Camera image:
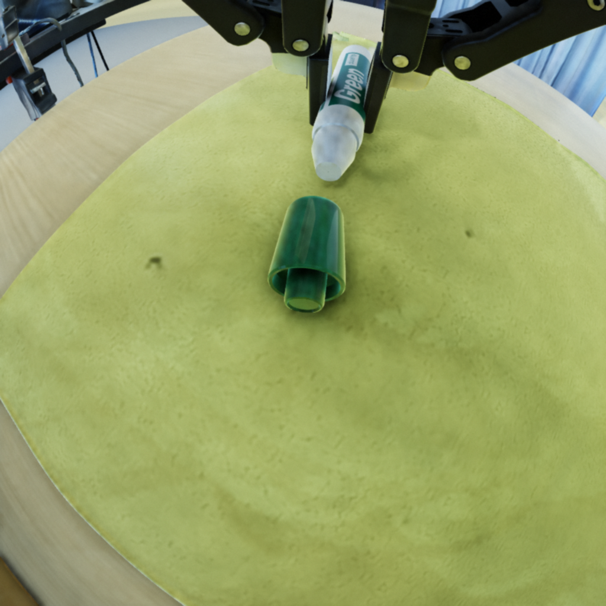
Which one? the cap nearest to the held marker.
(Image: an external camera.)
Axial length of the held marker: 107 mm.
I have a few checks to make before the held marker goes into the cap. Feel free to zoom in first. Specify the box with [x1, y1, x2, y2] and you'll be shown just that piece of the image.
[240, 80, 420, 260]
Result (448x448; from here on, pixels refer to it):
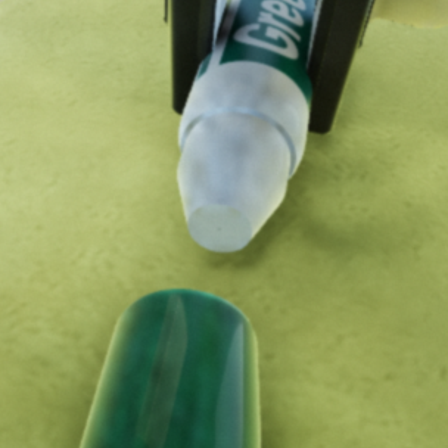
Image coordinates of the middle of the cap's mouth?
(186, 336)
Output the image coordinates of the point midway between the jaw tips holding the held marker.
(257, 87)
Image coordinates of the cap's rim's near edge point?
(190, 291)
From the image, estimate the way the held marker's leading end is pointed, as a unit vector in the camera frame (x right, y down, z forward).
[-0.20, 0.90, -0.39]
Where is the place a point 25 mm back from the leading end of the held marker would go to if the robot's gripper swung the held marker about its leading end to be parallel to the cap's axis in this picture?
(229, 122)
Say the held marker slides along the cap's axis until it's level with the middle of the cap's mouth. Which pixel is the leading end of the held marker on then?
(211, 317)
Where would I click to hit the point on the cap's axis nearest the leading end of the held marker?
(197, 248)
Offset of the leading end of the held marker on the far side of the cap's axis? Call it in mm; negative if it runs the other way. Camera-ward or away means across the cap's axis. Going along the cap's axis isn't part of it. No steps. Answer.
-3.7
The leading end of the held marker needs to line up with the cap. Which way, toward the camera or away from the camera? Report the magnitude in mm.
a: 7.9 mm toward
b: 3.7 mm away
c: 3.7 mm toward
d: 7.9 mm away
b
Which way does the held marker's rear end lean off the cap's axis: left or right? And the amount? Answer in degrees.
right, 5°
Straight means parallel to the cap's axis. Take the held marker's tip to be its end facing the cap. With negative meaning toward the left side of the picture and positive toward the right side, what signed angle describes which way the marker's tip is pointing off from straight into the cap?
-5°
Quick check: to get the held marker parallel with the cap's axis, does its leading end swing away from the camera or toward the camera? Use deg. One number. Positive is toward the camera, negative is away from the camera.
+1
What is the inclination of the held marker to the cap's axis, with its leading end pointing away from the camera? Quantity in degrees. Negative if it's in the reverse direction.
+1
